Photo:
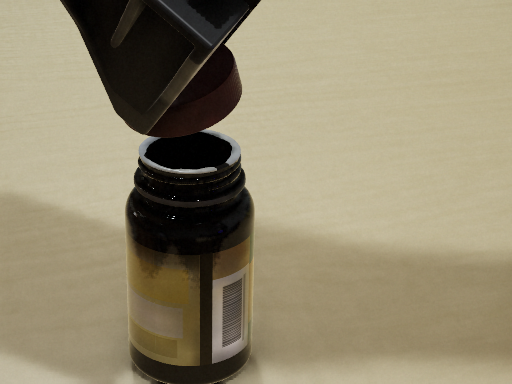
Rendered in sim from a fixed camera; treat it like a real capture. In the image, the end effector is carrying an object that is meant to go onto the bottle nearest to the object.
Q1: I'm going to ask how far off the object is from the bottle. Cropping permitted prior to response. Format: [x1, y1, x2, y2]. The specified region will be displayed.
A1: [70, 0, 350, 280]
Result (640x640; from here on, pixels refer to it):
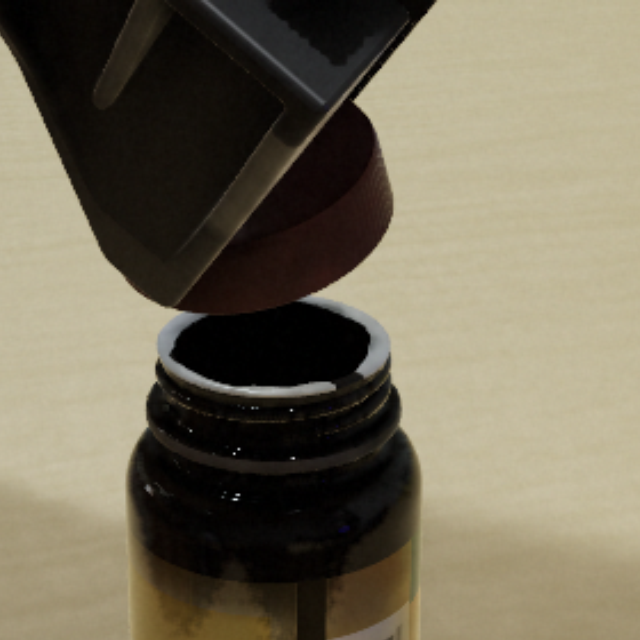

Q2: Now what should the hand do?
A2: Swing the object's back end 11.9 degrees right and 12.2 degrees away from the camera, pivoting on its leading end. Move the object 2.6 mm right and 18.6 mm away from the camera. Then slide it straight on.

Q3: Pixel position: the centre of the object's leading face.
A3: (255, 226)

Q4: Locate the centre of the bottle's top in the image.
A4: (273, 340)

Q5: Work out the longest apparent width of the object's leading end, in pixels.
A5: 283 px

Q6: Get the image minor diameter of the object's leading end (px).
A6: 162 px

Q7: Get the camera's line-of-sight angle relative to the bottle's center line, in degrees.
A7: 64.2 degrees

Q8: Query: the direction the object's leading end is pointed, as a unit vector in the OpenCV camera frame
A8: [0.17, 0.75, 0.64]

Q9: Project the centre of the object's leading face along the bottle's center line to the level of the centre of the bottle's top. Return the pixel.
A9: (256, 395)
